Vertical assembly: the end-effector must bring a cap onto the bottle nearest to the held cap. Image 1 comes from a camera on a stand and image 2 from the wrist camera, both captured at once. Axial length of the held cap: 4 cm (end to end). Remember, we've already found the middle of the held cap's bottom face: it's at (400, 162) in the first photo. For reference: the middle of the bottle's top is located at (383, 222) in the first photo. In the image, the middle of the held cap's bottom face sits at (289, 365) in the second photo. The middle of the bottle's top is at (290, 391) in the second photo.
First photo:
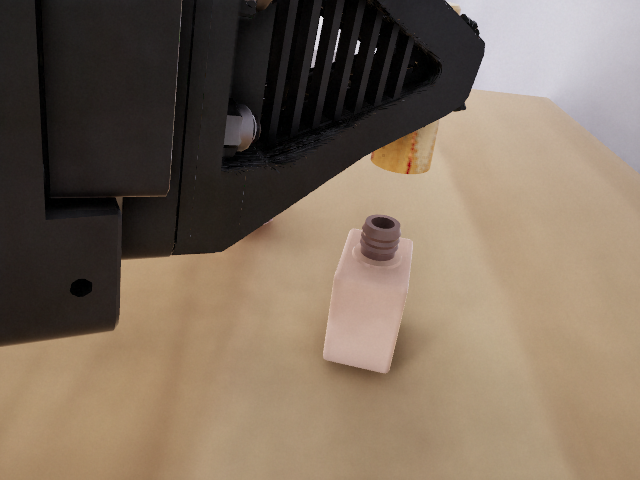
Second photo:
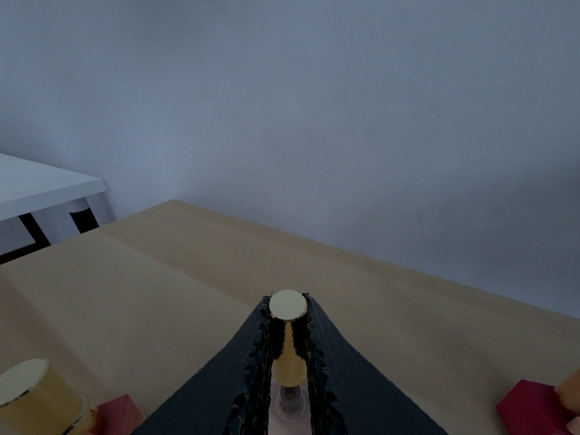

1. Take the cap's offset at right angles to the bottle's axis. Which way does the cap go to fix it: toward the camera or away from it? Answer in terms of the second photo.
Toward the camera, 2.0 mm.

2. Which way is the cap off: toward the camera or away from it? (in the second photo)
Away from the camera, 2.0 mm.

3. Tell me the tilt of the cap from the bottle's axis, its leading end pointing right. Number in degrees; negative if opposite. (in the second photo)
1

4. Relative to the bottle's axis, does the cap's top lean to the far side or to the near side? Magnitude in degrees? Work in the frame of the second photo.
0°

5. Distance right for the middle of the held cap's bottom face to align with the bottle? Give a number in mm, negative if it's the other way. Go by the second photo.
0.1
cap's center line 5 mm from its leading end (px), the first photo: (403, 144)
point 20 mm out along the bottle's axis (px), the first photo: (395, 156)
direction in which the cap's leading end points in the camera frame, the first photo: [-0.10, 0.86, 0.49]
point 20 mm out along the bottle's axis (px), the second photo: (290, 368)
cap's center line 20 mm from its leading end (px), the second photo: (288, 337)
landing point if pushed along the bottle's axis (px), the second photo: (290, 386)
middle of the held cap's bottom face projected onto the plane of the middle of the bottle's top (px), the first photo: (388, 221)
